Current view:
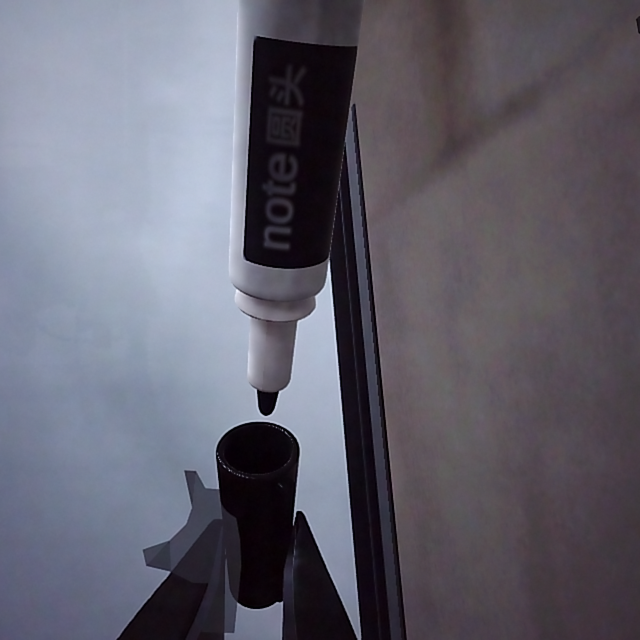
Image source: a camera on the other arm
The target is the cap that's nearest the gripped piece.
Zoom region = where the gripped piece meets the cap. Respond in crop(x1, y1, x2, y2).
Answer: crop(140, 280, 420, 560)
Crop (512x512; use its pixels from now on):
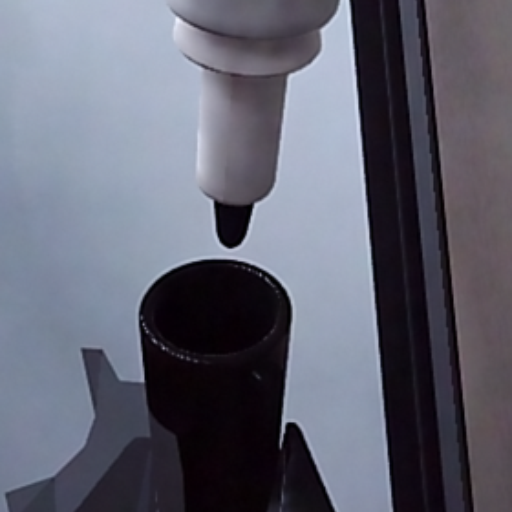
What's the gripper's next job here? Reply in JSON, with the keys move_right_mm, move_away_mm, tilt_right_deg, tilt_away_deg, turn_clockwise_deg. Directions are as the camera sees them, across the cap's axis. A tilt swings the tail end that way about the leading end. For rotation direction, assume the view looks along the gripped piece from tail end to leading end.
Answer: {"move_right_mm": -1.3, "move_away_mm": -5.2, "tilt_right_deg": -3, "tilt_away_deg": 0, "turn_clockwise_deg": 0}
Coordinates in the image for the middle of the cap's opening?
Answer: (216, 307)
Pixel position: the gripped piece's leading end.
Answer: (230, 245)
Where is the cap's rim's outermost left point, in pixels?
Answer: (152, 307)
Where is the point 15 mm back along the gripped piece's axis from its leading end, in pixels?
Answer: (241, 115)
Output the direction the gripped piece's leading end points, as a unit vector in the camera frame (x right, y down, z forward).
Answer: [-0.11, 0.86, 0.50]
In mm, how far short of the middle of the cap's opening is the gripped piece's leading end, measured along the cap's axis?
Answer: 3 mm
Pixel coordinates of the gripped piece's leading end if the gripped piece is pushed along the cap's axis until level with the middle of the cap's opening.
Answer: (229, 269)
